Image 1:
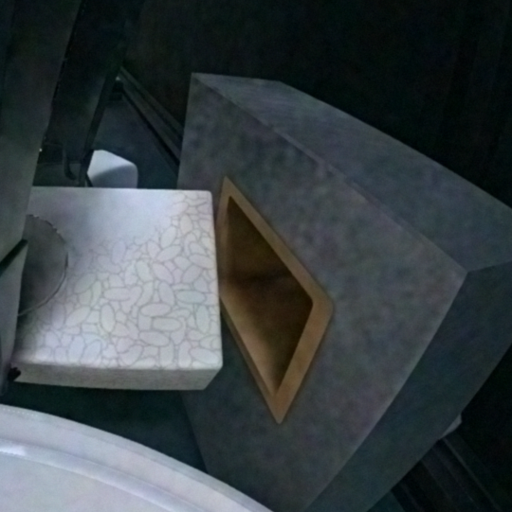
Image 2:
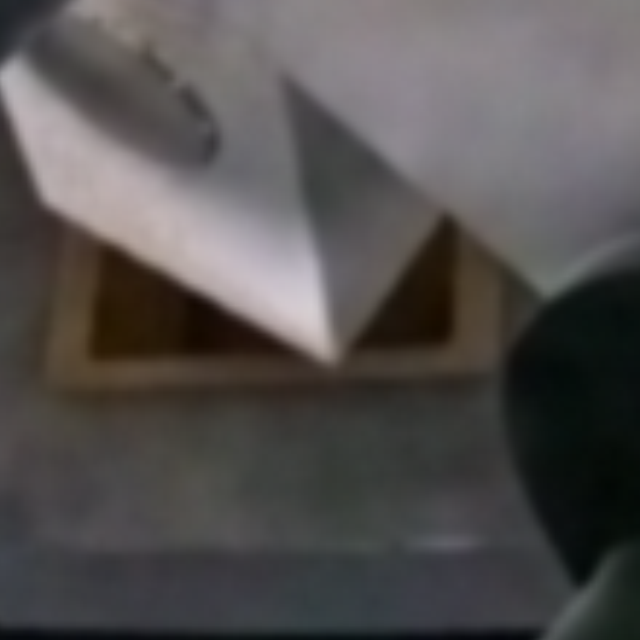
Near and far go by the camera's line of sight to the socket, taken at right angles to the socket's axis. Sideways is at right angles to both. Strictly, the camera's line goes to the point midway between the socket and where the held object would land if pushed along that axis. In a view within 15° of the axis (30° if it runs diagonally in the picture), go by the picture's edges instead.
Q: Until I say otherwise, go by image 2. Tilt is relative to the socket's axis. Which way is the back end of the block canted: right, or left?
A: It's canted right.
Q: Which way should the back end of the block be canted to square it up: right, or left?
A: It should be canted left.
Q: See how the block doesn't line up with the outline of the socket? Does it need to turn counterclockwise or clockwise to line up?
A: counterclockwise
